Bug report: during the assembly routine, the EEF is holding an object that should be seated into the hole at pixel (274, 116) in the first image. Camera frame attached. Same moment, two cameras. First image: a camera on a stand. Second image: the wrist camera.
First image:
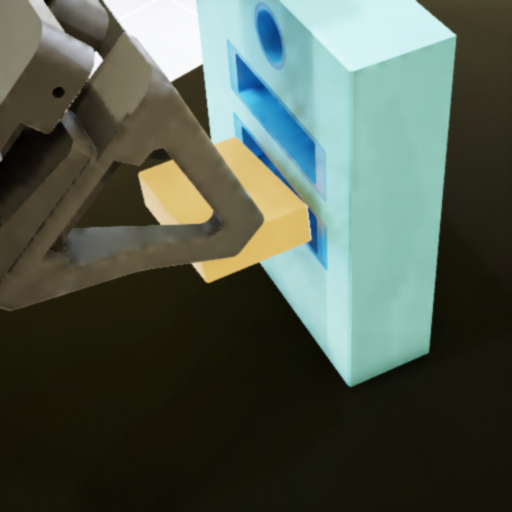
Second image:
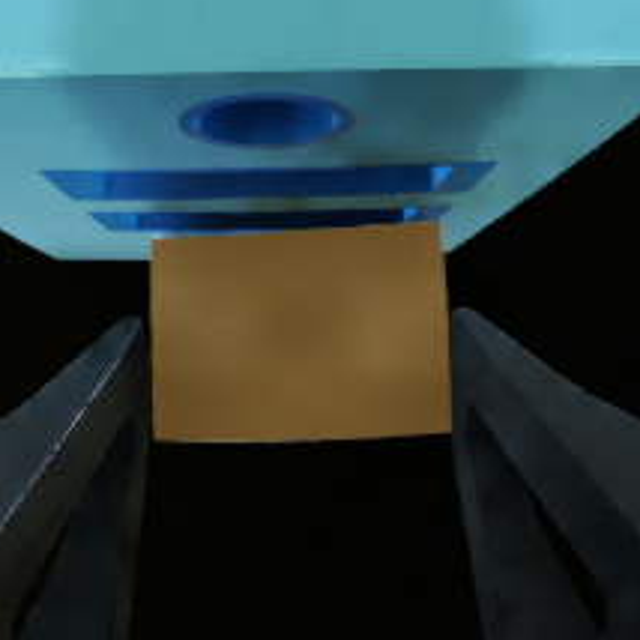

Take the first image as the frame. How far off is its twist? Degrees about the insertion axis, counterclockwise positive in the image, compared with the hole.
+9
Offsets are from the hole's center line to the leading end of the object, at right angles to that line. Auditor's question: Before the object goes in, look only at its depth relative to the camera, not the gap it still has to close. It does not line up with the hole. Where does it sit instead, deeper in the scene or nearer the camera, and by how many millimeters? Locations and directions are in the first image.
Deeper in the scene, 11.3 mm
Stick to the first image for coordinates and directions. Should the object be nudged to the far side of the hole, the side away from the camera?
No
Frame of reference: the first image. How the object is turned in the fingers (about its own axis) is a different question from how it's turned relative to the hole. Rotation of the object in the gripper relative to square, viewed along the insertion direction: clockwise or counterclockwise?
Counterclockwise
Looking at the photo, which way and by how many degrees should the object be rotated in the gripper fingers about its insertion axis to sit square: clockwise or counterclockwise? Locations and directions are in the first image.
clockwise, 8°
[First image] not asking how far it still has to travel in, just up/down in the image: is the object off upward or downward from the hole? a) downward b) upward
a
